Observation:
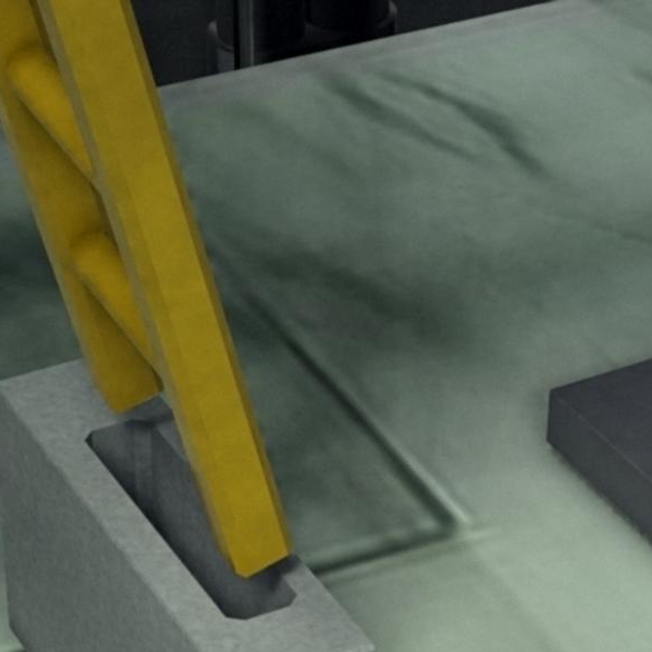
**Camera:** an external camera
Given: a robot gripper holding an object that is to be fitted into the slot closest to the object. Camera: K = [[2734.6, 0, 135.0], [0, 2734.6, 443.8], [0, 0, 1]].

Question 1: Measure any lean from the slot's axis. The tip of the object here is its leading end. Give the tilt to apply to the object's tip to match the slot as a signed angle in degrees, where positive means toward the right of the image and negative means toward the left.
-11.9°
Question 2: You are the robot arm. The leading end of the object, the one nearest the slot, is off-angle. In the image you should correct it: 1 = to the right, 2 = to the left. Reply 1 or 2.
2
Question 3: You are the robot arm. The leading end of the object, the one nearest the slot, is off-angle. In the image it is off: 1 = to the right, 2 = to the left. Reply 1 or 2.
1
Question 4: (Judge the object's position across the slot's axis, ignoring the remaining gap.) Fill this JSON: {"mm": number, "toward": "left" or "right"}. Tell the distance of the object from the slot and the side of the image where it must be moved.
{"mm": 1.0, "toward": "left"}
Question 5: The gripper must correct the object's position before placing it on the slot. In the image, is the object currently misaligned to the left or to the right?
To the right
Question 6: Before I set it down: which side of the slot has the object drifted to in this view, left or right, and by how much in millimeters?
Right, 1.0 millimeters
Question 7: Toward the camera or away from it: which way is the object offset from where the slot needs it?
Away
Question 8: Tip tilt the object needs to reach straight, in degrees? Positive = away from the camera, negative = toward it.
-10.4°
